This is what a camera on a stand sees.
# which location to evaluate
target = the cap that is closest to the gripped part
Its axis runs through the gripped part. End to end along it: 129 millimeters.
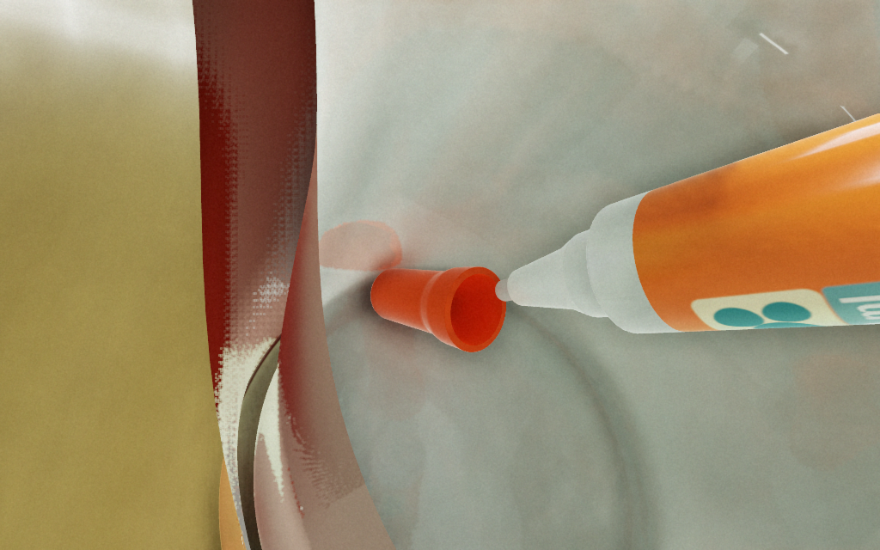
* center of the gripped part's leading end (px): x=500, y=291
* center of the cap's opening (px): x=477, y=309
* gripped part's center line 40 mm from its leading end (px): x=780, y=239
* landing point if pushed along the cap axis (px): x=490, y=289
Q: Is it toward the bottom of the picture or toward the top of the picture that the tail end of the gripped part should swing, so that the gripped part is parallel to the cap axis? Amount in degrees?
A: down, 12 degrees
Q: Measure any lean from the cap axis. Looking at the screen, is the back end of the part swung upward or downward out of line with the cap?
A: upward
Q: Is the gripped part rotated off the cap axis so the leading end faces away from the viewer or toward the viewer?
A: away
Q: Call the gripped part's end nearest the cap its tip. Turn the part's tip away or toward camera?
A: toward
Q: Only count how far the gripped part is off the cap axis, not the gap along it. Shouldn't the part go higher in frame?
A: No
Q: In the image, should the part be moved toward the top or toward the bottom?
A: Bottom
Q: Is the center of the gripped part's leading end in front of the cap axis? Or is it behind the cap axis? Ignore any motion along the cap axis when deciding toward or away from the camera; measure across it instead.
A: behind
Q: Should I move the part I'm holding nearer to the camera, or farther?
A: I should move it nearer.
